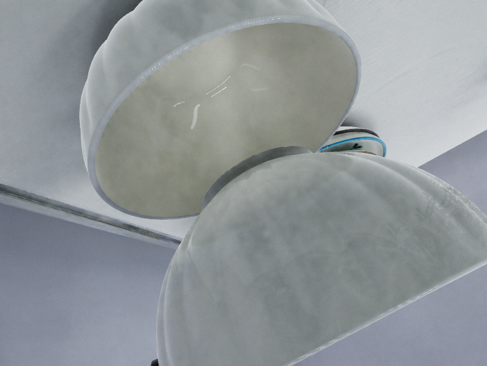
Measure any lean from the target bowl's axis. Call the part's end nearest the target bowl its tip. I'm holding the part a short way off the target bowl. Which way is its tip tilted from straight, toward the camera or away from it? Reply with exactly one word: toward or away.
away

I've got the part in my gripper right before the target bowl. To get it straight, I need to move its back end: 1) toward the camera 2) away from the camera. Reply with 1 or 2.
2

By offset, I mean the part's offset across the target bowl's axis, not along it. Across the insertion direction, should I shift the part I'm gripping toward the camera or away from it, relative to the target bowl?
I should shift it toward the camera.

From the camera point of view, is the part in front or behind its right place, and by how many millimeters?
Behind, 11.3 mm

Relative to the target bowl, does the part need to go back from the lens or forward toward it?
Forward toward the lens, 11.3 mm.
